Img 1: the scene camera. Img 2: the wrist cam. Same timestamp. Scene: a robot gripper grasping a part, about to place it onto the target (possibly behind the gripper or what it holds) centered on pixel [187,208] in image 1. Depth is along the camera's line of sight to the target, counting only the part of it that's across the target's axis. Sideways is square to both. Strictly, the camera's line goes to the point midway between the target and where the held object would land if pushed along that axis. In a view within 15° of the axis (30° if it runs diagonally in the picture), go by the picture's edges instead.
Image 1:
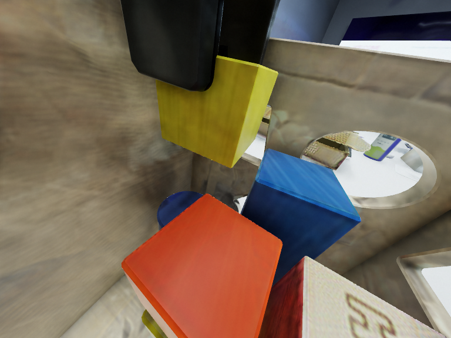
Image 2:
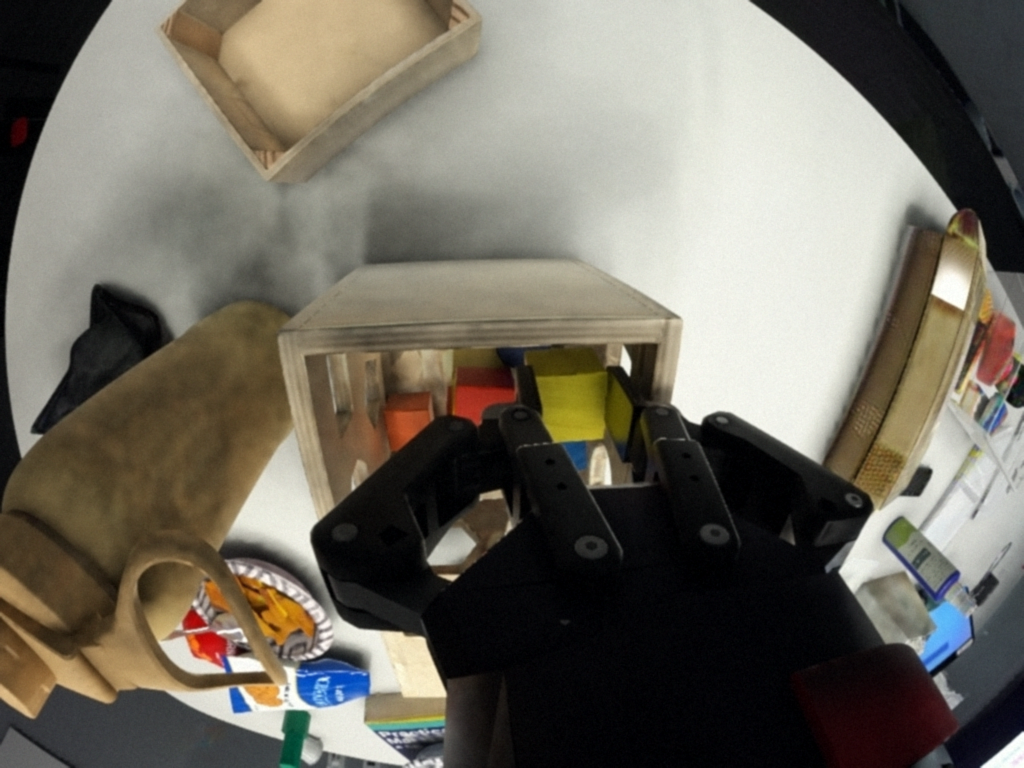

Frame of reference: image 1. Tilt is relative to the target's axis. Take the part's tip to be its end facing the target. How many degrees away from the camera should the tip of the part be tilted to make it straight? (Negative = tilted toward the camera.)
-4°
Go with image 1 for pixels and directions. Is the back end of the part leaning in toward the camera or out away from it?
toward
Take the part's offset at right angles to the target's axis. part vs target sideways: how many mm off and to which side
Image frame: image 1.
8.8 mm, right
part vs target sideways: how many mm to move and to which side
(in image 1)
8.8 mm, left
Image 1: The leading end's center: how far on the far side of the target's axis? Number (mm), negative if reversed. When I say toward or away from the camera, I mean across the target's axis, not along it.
6.5
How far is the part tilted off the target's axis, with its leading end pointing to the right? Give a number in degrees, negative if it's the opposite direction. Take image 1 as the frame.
1
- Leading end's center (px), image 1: (214,139)
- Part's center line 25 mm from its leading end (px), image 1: (224,68)
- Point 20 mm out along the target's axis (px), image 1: (189,179)
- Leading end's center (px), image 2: (558,379)
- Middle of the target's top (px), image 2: (523,344)
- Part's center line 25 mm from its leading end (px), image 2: (567,406)
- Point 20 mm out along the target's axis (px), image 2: (529,357)
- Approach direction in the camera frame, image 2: [-0.11, -0.40, 0.91]
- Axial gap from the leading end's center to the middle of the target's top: 38.2 mm
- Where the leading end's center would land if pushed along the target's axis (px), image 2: (543,350)
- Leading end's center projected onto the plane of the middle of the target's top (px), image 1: (204,200)
